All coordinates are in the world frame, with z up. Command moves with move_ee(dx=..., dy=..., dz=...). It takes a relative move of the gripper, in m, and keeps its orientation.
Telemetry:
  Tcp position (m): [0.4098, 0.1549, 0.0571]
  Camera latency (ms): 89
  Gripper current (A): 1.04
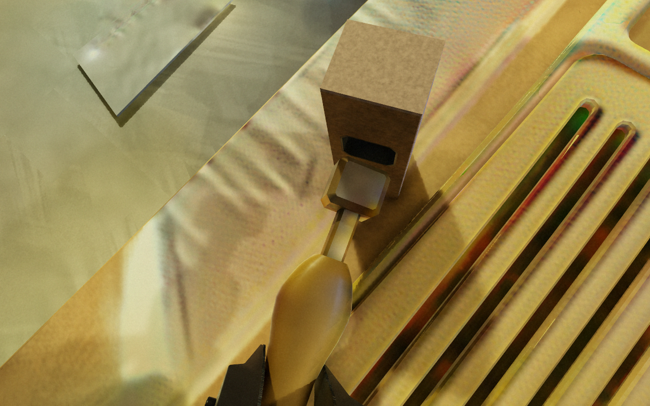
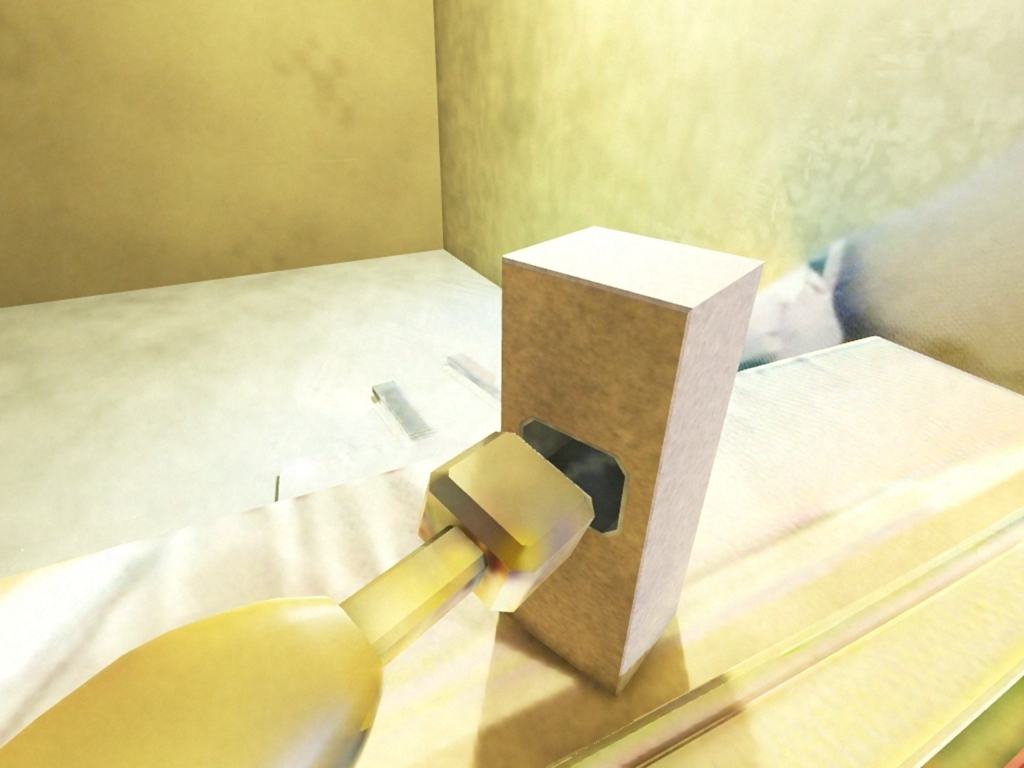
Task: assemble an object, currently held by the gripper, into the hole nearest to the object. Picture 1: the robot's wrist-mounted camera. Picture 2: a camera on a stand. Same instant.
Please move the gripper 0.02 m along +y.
move_ee(dx=0.0000, dy=0.0200, dz=0.0000)

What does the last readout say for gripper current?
1.04 A
